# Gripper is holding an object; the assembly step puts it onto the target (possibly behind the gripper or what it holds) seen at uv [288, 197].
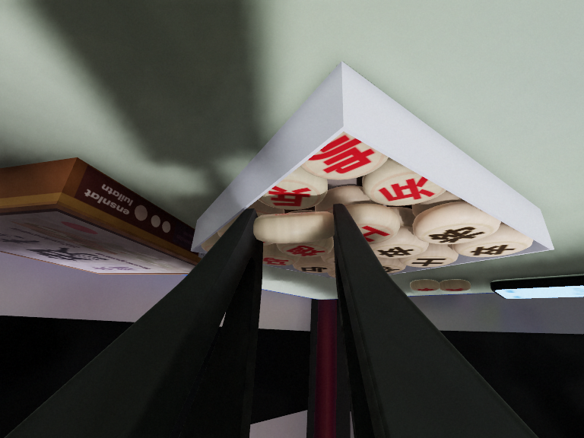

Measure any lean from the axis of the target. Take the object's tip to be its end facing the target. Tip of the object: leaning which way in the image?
Left
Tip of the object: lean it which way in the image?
Right
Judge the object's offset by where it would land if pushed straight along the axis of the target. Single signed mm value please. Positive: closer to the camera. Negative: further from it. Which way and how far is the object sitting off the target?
4.5
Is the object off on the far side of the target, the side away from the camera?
No
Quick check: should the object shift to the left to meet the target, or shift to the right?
It should shift to the left.
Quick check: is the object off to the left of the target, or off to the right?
It's off to the right.
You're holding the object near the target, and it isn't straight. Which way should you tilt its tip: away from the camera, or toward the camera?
away
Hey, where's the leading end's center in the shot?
(294, 213)
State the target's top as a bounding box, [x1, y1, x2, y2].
[252, 177, 324, 211]
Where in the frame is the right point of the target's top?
(324, 199)
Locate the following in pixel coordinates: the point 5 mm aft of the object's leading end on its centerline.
(295, 229)
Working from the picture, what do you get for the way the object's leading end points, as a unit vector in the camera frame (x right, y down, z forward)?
[-0.06, -1.00, -0.04]
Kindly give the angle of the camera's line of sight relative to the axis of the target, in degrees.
62
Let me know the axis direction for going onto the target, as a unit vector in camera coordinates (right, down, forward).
[0.05, -0.92, 0.39]
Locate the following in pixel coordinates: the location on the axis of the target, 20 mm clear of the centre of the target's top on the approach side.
(284, 253)
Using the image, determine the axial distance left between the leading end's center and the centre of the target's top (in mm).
8.1
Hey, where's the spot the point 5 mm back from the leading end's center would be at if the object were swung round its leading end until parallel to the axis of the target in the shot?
(293, 228)
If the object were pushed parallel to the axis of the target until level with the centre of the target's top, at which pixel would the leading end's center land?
(295, 191)
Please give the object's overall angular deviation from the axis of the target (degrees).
26
